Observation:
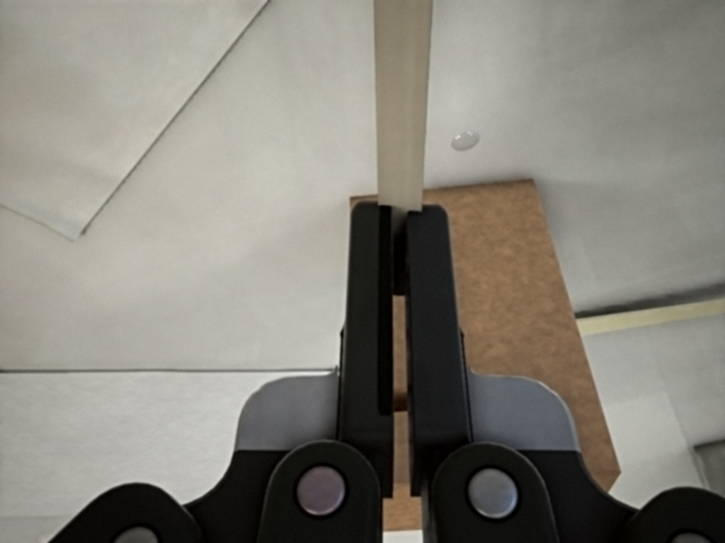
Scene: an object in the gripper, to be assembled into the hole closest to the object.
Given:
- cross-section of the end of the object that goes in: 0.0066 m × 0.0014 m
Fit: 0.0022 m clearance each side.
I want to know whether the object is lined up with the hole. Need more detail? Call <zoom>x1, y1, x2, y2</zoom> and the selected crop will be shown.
<zoom>180, 110, 530, 460</zoom>
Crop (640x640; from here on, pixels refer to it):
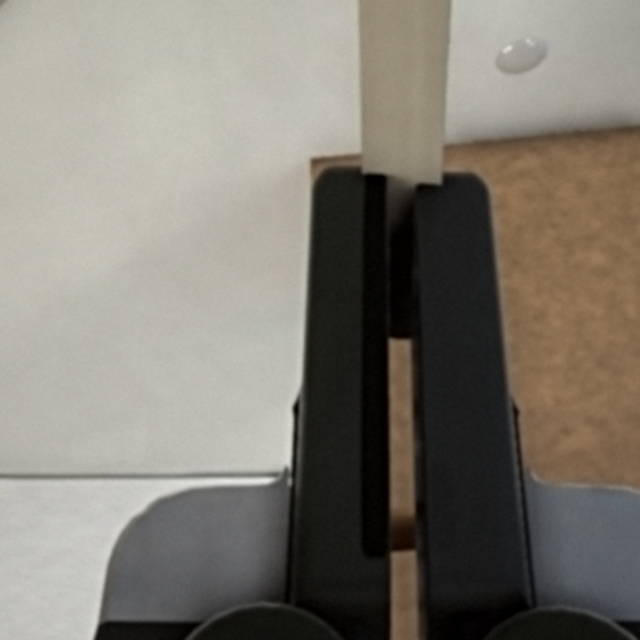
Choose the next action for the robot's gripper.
Tilt the object's rear end 5 deg to the left and 3 deg nearer to the camera, pivoting on its leading end. Roll it 9 deg anticlockwise, as seen from its rear end. Shift the object 0.0040 m nearer to the camera. Then guide it straight in.
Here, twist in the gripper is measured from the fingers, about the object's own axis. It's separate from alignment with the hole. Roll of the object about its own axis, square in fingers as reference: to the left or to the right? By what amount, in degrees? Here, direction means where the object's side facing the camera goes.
Left, 6 deg
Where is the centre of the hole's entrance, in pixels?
[414, 528]
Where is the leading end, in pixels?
[399, 335]
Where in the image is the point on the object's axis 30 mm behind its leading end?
[404, 86]
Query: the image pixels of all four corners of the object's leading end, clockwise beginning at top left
[372, 327], [428, 332], [427, 343], [370, 338]
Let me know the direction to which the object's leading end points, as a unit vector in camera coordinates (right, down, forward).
[0.03, 0.66, 0.75]
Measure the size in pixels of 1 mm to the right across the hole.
8.4
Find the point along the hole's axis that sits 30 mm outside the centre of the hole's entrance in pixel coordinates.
[396, 391]
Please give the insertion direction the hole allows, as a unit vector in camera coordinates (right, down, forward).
[0.12, 0.62, 0.78]
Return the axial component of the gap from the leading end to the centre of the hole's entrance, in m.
0.0337 m
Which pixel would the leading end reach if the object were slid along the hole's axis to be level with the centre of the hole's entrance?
[418, 497]
